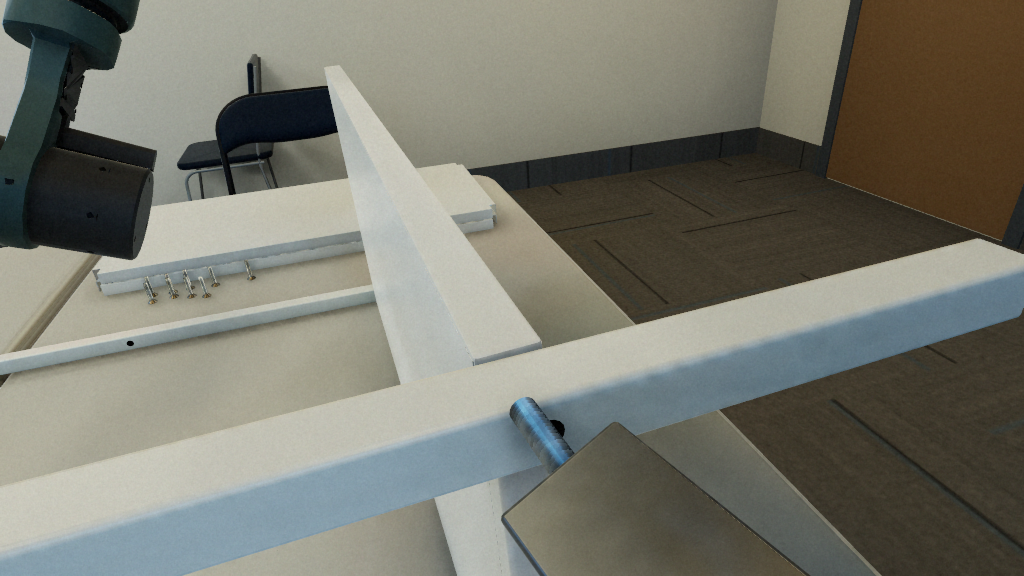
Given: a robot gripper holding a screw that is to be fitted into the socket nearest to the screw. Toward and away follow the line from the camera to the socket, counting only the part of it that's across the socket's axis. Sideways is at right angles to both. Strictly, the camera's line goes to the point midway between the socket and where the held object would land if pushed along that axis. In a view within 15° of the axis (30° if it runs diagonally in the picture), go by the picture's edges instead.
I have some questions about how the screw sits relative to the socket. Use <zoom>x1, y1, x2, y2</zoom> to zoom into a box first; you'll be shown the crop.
<zoom>430, 320, 630, 520</zoom>
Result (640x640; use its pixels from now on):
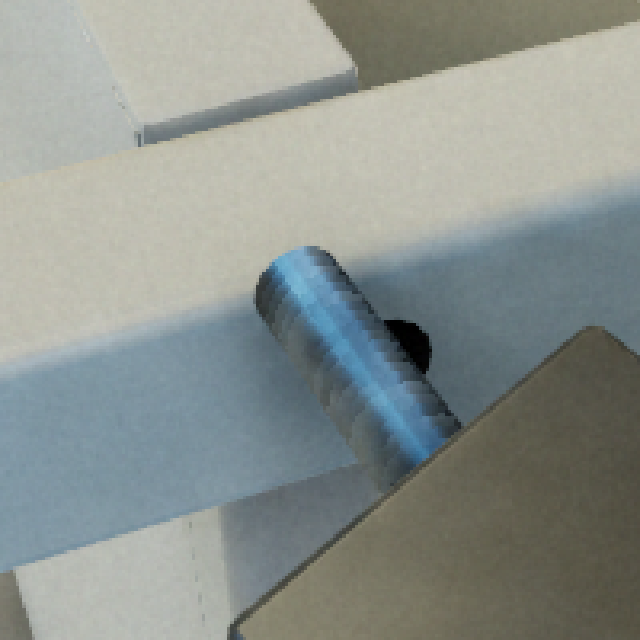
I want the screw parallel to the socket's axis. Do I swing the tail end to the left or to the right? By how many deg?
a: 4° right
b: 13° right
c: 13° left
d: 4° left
d
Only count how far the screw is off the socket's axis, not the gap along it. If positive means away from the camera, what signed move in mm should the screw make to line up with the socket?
+9.9 mm
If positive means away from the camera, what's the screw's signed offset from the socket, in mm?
-9.9 mm
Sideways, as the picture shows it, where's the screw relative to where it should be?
Too far left
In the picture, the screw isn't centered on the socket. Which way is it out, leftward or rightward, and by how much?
Leftward, 1.6 mm
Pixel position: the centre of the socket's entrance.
(378, 366)
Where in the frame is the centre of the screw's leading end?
(292, 279)
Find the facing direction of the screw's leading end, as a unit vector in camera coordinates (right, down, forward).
[-0.40, -0.40, 0.82]
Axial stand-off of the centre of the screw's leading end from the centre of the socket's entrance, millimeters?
1.1 mm
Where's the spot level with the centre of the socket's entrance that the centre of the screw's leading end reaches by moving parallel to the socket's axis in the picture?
(284, 265)
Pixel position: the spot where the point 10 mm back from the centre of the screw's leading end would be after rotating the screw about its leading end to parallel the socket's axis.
(366, 409)
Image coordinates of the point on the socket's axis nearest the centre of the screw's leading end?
(386, 379)
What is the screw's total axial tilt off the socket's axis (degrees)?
4°
